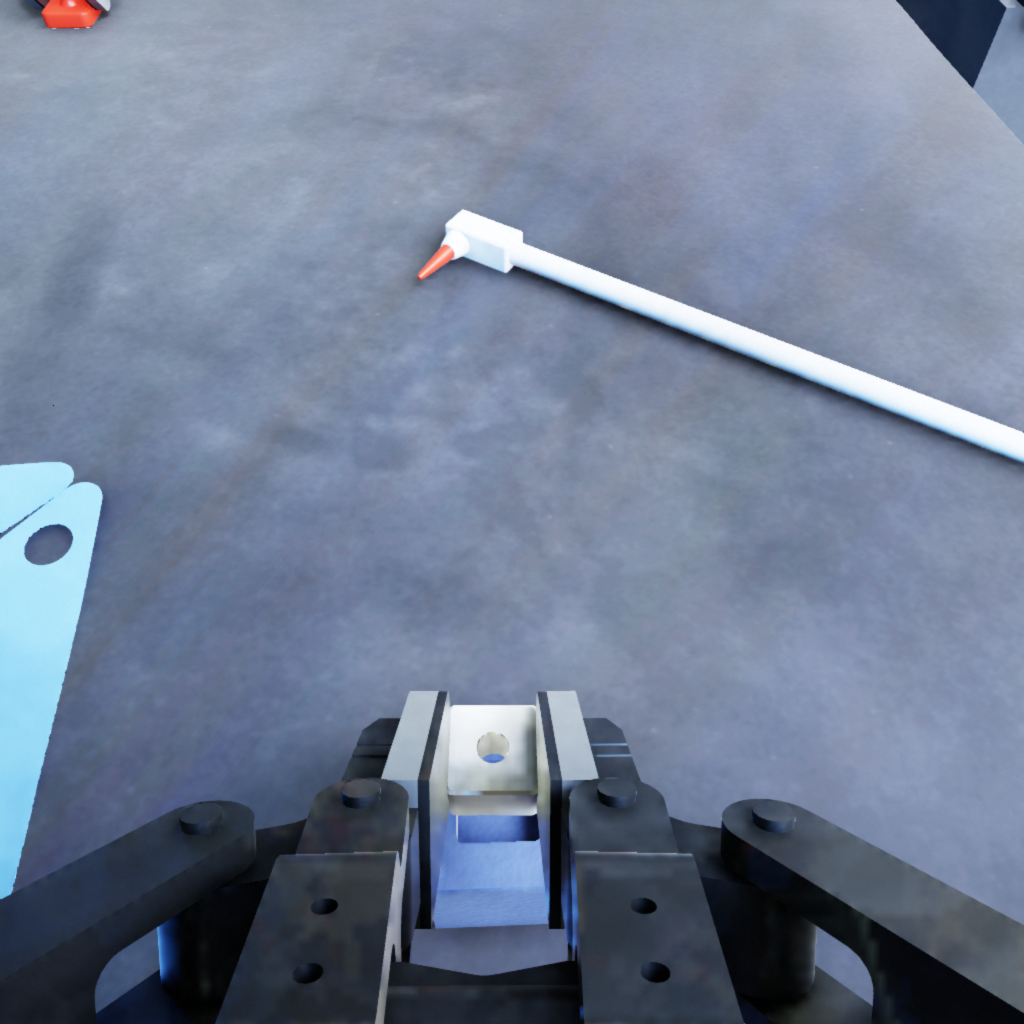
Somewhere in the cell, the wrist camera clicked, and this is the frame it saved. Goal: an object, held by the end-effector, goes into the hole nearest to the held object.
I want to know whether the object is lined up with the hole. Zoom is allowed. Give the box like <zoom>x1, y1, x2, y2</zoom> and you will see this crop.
<zoom>380, 700, 600, 920</zoom>
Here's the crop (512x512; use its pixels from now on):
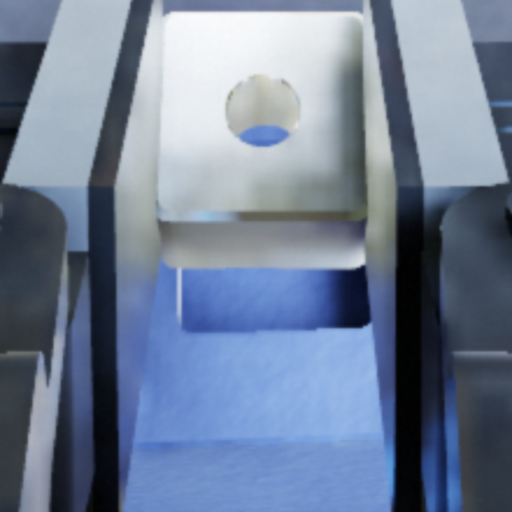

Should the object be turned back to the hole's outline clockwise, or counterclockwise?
counterclockwise

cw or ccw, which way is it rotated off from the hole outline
cw

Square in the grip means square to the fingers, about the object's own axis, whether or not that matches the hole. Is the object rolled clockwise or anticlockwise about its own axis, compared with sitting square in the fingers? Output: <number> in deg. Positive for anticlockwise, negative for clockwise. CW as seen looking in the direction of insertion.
-0.5

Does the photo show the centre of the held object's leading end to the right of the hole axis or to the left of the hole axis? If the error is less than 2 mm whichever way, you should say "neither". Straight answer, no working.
neither

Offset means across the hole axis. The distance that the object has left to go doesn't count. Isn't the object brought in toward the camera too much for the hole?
Yes

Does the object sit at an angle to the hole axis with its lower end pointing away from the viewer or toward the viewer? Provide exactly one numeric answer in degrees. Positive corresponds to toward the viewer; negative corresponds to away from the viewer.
-1.1

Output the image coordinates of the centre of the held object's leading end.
[265, 167]

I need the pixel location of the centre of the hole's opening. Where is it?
[274, 232]

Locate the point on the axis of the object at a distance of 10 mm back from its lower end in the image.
[263, 120]

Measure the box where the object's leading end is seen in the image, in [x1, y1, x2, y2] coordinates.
[158, 69, 370, 271]

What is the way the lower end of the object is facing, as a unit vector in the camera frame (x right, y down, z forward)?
[0.00, 0.60, 0.80]

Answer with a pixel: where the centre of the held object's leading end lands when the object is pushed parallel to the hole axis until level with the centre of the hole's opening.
[269, 265]

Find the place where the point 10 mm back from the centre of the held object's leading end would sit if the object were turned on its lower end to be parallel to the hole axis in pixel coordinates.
[263, 117]

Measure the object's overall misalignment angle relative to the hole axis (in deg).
1.1°
